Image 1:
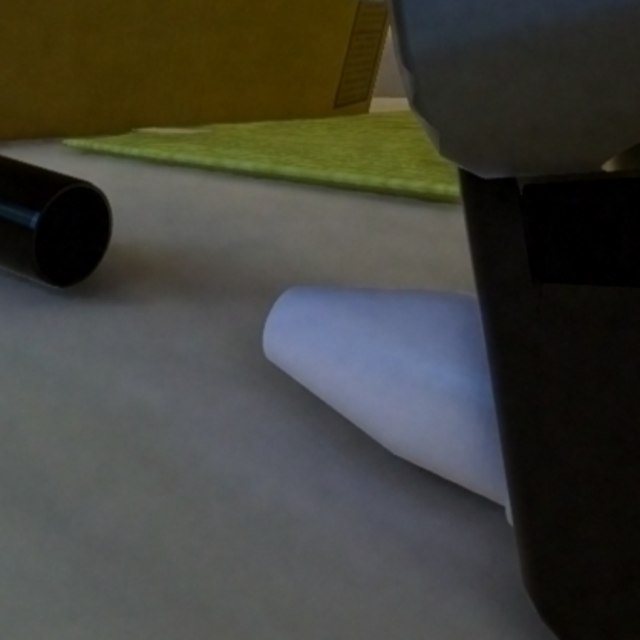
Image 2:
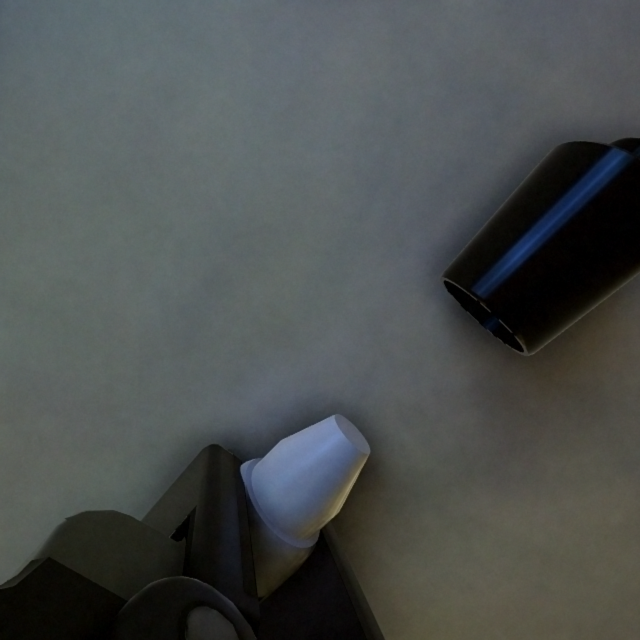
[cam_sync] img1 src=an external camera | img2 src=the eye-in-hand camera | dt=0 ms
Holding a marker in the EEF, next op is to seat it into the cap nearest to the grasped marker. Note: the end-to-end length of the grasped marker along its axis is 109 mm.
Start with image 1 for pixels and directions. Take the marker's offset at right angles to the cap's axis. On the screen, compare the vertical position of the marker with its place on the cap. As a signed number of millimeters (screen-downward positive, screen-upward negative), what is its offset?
+1 mm
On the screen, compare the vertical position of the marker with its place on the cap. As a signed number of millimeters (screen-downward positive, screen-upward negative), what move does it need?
-1 mm
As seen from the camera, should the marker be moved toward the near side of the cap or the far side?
near
